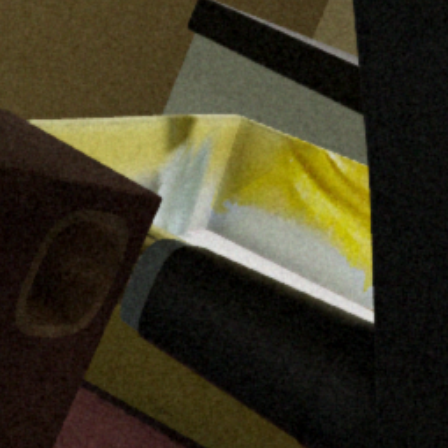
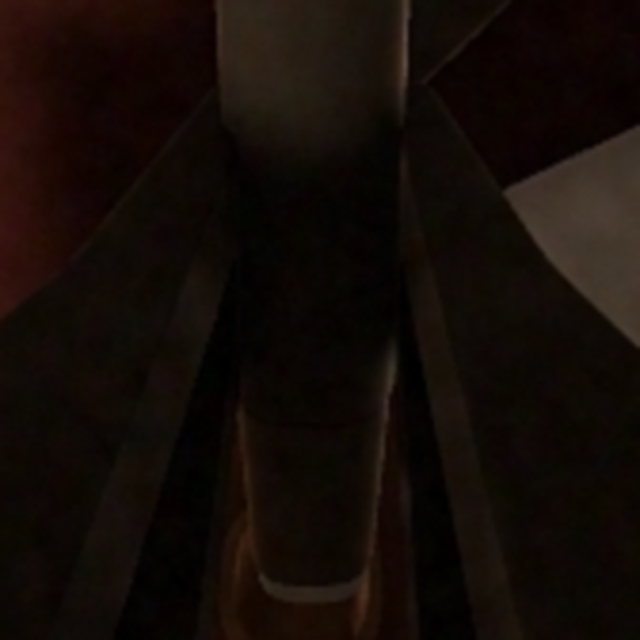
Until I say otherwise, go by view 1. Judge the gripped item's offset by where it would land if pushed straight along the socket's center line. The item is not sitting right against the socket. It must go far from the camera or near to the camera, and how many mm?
Far from the camera, by 2 mm.

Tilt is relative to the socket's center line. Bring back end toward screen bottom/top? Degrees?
Toward screen bottom, 3°

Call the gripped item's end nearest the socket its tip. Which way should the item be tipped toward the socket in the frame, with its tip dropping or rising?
rising

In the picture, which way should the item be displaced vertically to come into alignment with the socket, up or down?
Down

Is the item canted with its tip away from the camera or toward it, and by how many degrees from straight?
Tip toward the camera, 5°
